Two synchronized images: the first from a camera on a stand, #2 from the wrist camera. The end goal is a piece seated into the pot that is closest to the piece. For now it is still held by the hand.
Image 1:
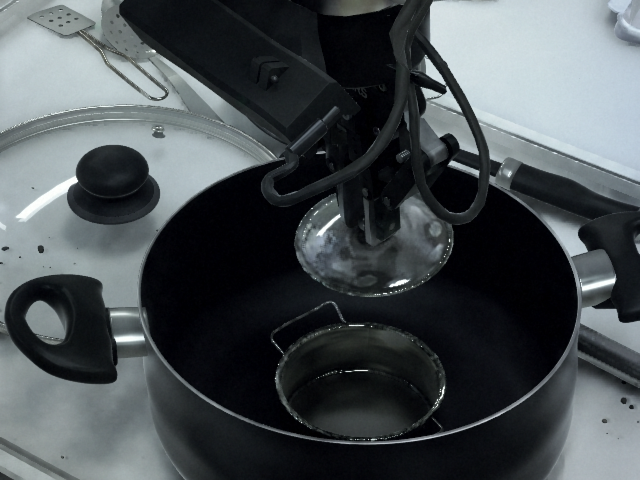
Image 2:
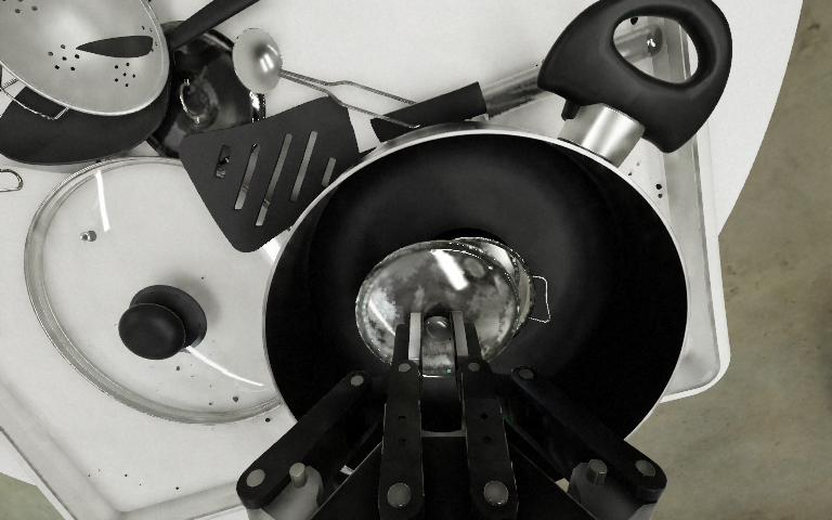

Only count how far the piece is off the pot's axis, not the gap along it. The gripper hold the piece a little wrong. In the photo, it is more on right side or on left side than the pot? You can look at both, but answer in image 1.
Right side
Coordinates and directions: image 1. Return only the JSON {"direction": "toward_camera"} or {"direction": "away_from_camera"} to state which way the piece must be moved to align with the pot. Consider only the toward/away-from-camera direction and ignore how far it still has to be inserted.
{"direction": "toward_camera"}
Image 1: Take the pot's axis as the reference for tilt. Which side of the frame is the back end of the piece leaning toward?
Left
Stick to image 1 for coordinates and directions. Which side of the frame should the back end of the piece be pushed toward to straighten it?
Right
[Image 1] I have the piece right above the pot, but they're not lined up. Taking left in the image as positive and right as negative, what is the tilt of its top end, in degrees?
4°
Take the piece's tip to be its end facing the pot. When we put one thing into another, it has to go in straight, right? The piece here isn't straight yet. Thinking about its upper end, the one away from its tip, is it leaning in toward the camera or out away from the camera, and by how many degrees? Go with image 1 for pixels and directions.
In toward the camera, 5 degrees.
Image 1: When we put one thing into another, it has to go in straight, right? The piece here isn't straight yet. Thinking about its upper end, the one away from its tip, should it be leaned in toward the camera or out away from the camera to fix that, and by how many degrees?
Out away from the camera, 5 degrees.
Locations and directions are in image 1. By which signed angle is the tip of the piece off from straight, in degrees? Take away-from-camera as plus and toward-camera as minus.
+5°
